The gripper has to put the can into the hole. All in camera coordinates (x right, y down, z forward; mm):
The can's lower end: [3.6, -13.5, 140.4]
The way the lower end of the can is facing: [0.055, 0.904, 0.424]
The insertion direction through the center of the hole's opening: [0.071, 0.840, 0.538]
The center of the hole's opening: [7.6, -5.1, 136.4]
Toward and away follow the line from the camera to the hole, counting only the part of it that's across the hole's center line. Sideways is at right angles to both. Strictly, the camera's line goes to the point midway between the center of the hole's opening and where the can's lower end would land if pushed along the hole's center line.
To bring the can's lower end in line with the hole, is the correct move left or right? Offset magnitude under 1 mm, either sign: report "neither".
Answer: right

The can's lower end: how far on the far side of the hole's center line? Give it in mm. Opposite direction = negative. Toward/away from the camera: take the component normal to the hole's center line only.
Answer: 7.9

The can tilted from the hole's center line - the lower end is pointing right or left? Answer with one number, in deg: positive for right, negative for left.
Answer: -1

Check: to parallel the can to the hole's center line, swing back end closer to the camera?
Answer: yes
